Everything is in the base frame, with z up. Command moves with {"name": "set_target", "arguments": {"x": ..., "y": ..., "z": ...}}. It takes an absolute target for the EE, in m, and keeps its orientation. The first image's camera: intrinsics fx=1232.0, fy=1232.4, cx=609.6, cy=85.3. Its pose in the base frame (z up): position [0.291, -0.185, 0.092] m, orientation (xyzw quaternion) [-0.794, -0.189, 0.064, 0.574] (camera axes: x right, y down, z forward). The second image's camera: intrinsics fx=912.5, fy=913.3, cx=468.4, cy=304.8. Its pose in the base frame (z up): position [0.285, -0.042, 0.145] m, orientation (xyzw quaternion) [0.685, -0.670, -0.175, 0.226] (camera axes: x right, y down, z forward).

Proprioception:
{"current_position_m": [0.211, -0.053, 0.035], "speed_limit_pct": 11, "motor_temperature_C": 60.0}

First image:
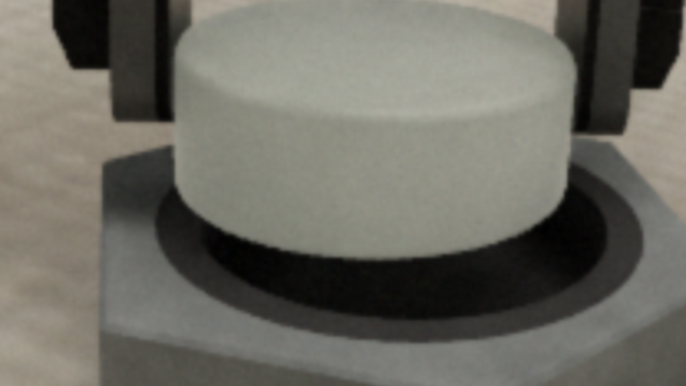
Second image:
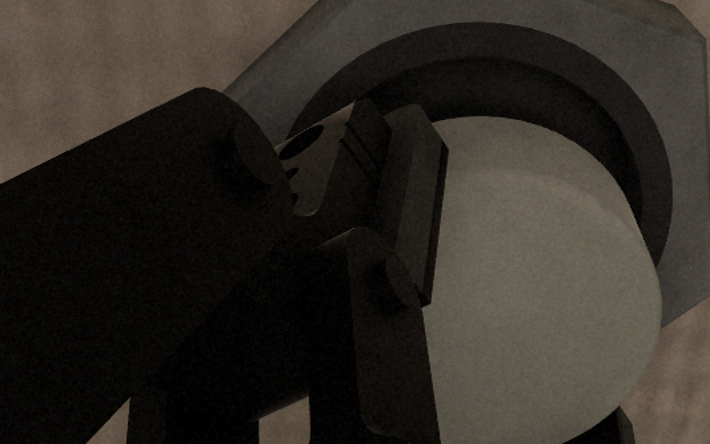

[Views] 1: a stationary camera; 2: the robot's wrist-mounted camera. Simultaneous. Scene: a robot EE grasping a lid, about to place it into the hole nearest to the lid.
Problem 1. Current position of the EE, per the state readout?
[0.211, -0.053, 0.035]
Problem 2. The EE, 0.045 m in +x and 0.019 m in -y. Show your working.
Now at [0.211, -0.053, 0.035]
Move by [0.045, -0.019, 0.000]
x: 0.211 + 0.045 = 0.256
y: -0.053 - 0.019 = -0.072
z: 0.035 + 0.000 = 0.035
Final answer: {"name": "set_target", "arguments": {"x": 0.256, "y": -0.072, "z": 0.035}}
